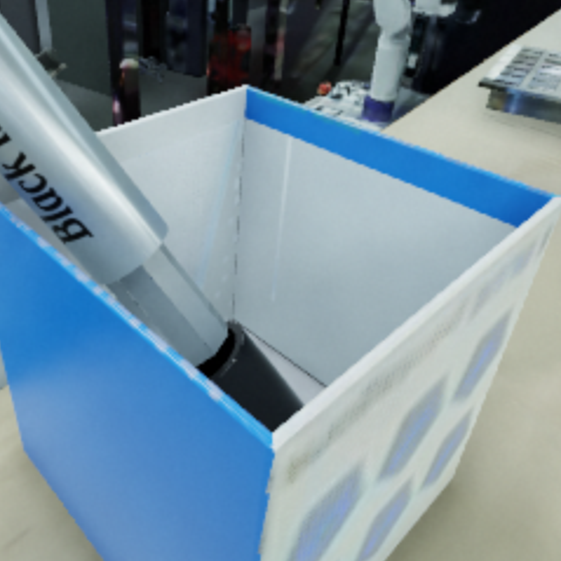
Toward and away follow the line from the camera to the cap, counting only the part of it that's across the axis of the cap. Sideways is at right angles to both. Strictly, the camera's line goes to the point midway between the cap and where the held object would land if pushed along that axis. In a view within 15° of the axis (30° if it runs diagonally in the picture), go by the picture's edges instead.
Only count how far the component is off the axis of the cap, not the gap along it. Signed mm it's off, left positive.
-0.9 mm
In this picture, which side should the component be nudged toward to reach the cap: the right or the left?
It should be nudged toward the left.
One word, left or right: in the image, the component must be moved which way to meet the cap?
left
